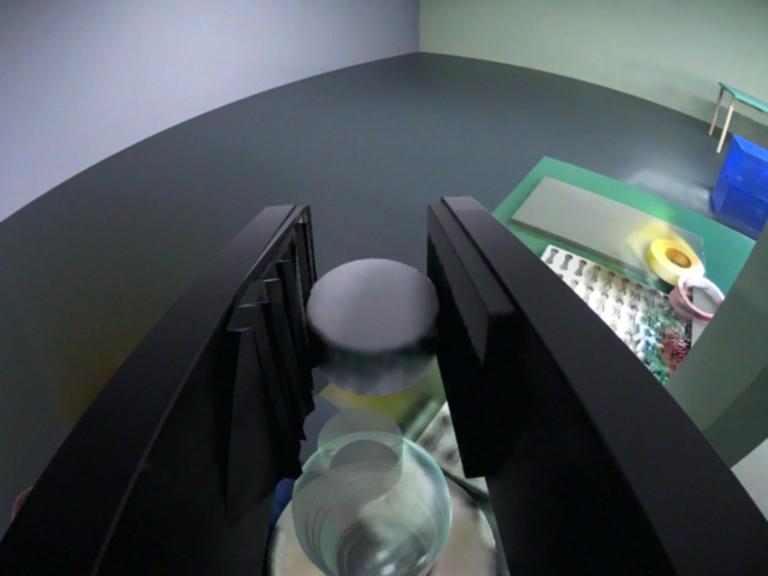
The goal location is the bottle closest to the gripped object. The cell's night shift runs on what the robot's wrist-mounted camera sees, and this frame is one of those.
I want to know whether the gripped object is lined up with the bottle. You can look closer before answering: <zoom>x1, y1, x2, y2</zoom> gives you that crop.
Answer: <zoom>260, 240, 580, 560</zoom>
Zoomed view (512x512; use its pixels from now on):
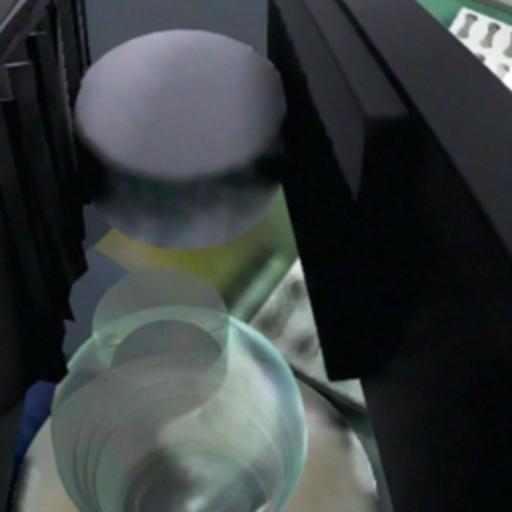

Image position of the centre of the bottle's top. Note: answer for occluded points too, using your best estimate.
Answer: [160, 324]

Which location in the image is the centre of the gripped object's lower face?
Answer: [183, 171]

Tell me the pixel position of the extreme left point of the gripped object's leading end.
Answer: [86, 180]

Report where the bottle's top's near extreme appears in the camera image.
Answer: [166, 388]

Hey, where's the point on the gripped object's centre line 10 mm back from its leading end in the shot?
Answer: [181, 117]

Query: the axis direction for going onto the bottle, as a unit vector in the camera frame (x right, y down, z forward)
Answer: [0.02, 0.75, 0.67]

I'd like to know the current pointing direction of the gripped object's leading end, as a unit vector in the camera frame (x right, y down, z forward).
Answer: [0.01, 0.73, 0.68]

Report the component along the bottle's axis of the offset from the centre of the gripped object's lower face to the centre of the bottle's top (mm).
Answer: 30.1

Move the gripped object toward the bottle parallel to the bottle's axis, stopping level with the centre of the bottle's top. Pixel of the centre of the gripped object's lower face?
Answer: [190, 286]

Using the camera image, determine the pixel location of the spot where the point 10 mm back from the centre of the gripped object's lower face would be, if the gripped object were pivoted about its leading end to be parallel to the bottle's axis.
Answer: [180, 116]

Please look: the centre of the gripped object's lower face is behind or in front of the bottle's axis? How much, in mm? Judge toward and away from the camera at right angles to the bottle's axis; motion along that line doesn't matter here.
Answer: 6.5 mm behind

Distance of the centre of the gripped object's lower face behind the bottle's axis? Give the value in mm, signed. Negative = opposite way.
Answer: 6.5
